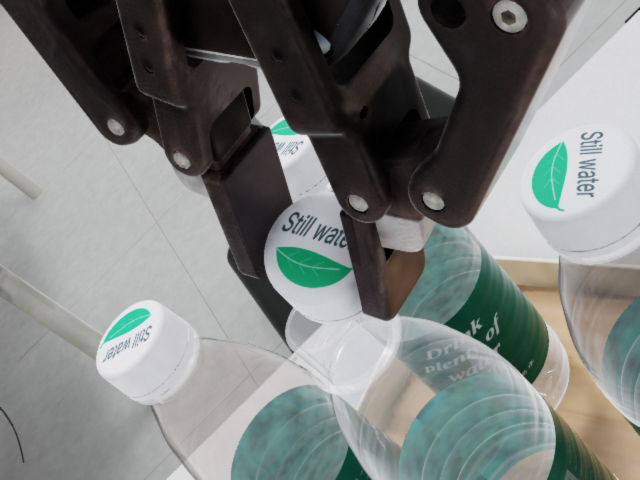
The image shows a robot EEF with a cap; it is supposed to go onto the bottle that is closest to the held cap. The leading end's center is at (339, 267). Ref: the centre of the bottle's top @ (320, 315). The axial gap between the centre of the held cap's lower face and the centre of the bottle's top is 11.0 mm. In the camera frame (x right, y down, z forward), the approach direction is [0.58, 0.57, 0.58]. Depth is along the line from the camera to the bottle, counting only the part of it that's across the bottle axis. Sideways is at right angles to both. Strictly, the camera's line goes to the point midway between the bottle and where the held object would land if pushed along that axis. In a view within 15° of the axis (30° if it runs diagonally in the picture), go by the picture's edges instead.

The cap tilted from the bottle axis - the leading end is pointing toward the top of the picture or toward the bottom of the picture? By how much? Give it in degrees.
Up, 0.5°
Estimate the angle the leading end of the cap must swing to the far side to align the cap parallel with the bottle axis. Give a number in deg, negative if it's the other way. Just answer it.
-22.5
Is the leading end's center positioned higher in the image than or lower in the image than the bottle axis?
Higher
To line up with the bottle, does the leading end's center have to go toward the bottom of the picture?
Yes
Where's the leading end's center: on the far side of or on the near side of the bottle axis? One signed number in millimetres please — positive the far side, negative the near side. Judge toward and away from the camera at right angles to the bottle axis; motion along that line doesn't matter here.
-5
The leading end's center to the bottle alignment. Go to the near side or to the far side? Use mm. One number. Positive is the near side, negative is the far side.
-5
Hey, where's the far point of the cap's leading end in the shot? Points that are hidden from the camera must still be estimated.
(301, 233)
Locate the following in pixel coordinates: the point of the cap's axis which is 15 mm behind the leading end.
(318, 246)
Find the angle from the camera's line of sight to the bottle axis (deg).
50.9°
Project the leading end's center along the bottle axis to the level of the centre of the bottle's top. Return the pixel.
(361, 288)
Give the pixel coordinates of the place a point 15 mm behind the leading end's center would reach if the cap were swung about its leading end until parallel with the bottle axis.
(306, 235)
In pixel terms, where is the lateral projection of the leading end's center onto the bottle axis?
(297, 294)
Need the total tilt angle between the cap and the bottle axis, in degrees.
22.5°
